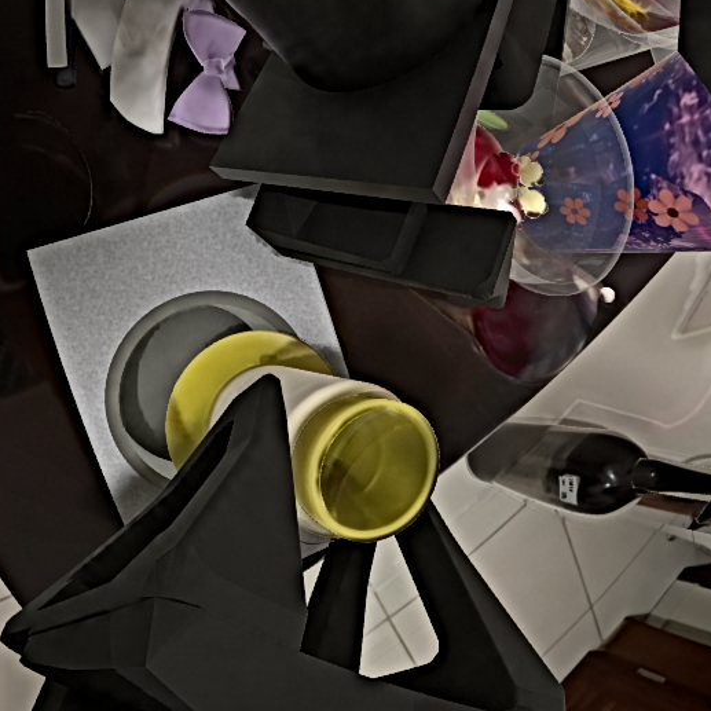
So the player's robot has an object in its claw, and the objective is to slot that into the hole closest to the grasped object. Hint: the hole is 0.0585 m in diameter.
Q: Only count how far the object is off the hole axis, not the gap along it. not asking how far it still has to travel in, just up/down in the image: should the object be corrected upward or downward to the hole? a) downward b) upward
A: b

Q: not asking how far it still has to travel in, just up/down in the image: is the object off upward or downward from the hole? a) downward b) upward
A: a

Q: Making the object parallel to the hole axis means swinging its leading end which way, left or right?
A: right

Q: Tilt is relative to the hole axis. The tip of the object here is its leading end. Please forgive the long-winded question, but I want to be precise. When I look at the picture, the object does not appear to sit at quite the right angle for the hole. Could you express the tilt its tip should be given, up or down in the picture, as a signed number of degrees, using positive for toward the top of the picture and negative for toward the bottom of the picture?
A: +3°

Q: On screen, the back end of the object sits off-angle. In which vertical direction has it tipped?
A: Up

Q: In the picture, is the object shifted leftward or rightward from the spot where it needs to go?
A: It's shifted rightward.

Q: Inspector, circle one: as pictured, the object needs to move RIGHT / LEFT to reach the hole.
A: Left
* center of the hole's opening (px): (213, 397)
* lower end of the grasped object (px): (259, 423)
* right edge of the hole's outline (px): (302, 393)
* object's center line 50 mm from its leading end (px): (335, 453)
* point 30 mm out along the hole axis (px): (242, 415)
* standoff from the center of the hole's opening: 10.0 mm
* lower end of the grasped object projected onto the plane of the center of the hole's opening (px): (249, 417)
